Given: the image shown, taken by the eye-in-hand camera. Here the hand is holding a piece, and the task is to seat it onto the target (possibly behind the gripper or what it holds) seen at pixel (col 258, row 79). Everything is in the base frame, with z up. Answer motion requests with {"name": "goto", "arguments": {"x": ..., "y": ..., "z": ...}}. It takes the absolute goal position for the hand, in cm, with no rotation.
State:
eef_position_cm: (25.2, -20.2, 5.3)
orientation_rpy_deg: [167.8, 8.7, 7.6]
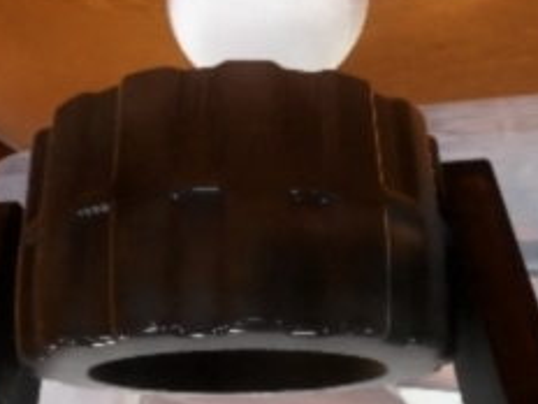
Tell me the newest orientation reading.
[167.8, 8.7, 7.6]

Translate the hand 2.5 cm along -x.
{"name": "goto", "arguments": {"x": 22.7, "y": -20.2, "z": 5.3}}
